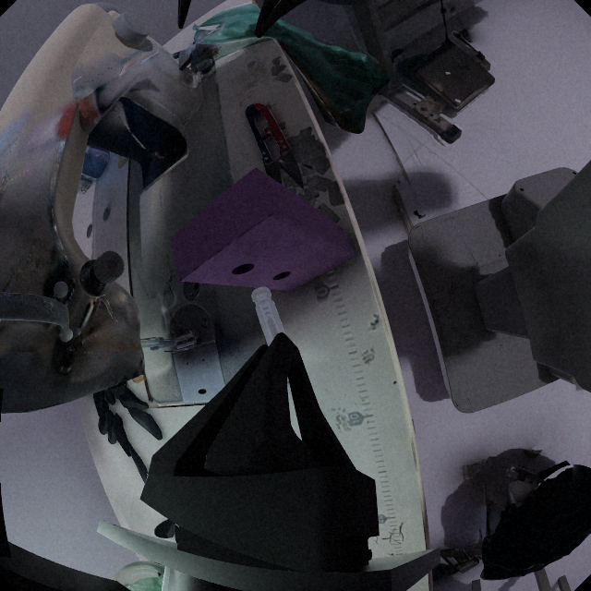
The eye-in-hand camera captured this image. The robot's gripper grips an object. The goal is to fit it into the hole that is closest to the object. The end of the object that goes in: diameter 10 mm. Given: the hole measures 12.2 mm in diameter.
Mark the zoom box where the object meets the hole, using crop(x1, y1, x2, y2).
crop(190, 240, 300, 350)
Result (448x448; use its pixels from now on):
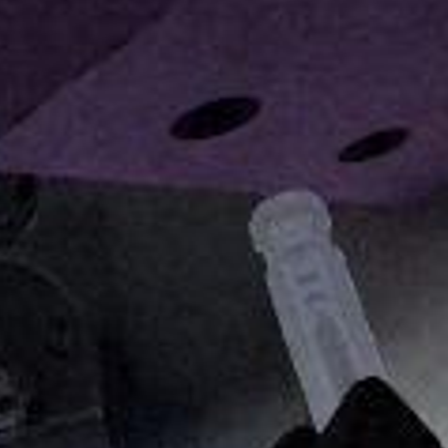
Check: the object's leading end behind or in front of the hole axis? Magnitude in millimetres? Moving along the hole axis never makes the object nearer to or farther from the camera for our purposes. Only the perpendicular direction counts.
1.7 mm behind
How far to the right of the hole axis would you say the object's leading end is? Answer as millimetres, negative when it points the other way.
4.6
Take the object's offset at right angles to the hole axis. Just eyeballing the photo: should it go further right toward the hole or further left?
It should go further left.
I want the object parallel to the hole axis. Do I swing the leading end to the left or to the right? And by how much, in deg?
0°
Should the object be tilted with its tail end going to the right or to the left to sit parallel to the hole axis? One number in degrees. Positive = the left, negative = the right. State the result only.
0
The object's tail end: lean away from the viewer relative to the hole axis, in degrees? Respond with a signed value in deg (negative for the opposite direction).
0
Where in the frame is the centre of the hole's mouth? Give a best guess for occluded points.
(215, 119)
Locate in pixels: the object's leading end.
(281, 201)
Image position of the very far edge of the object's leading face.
(284, 211)
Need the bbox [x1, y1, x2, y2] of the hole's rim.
[169, 96, 261, 140]
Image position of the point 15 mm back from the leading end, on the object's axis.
(320, 313)
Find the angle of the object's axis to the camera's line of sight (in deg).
74
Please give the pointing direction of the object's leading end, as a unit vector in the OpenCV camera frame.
[-0.34, -0.91, 0.22]
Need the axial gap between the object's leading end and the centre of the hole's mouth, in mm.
12.7
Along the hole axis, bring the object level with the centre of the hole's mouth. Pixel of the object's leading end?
(251, 112)
